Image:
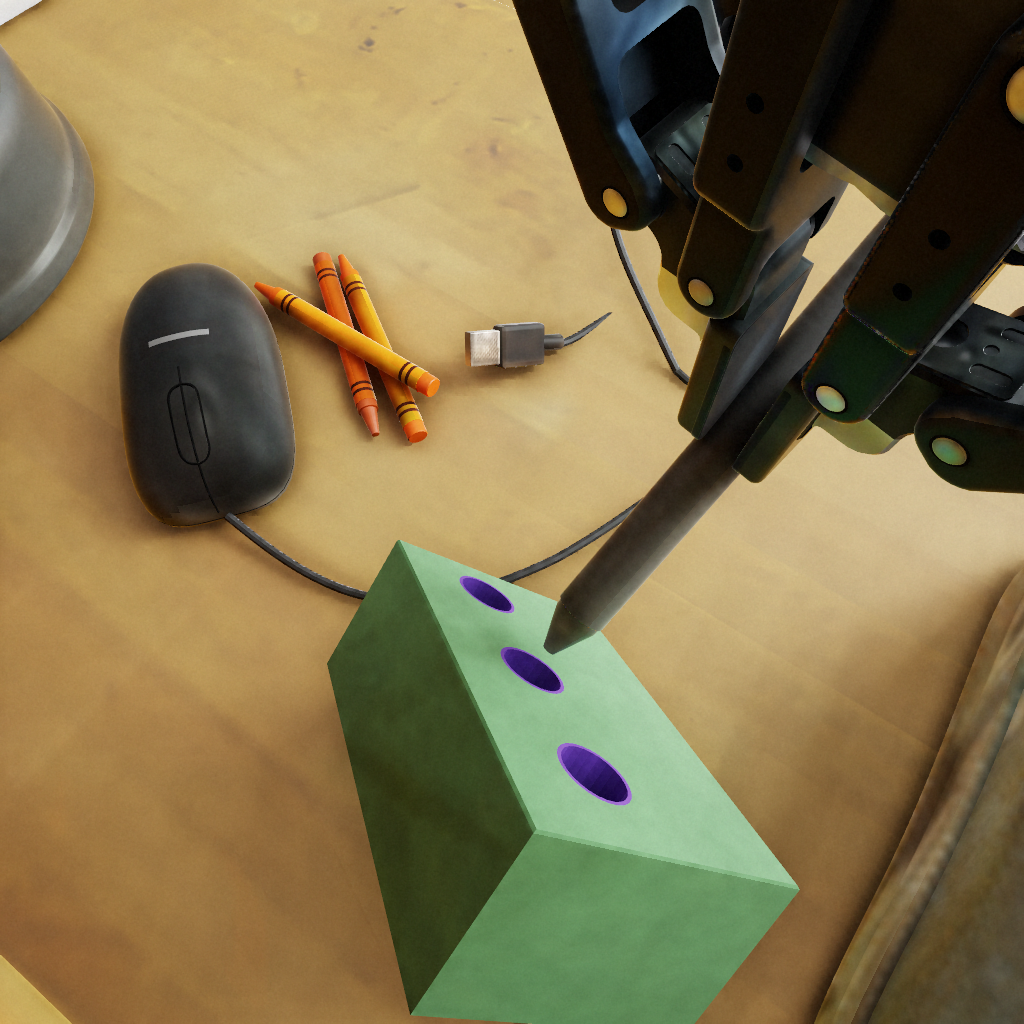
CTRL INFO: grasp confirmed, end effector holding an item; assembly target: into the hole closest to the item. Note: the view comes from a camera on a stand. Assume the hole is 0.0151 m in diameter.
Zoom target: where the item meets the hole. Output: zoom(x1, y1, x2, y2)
zoom(430, 420, 740, 730)
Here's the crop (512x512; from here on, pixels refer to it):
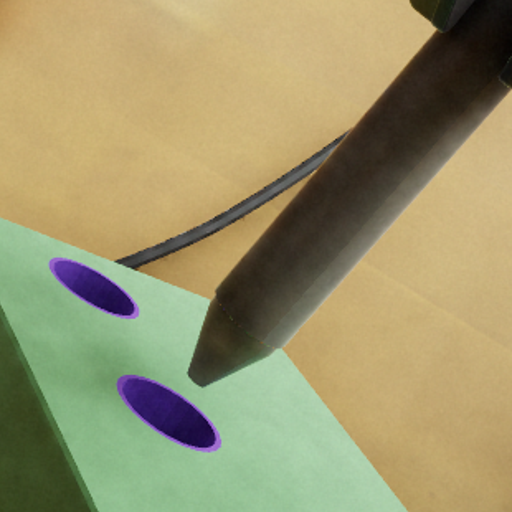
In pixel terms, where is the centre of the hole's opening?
(169, 412)
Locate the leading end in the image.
(193, 381)
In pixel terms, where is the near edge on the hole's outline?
(158, 429)
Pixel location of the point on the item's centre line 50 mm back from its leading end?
(433, 106)
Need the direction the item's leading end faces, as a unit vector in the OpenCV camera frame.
[-0.61, 0.75, 0.26]
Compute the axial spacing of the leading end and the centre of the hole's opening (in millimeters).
5.6 mm
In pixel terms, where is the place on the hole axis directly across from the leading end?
(189, 380)
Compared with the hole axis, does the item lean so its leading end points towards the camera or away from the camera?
away
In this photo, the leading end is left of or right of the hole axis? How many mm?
right, 0.6 mm
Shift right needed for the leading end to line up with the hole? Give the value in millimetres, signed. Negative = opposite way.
-0.6
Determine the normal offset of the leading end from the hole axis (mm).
0.7 mm
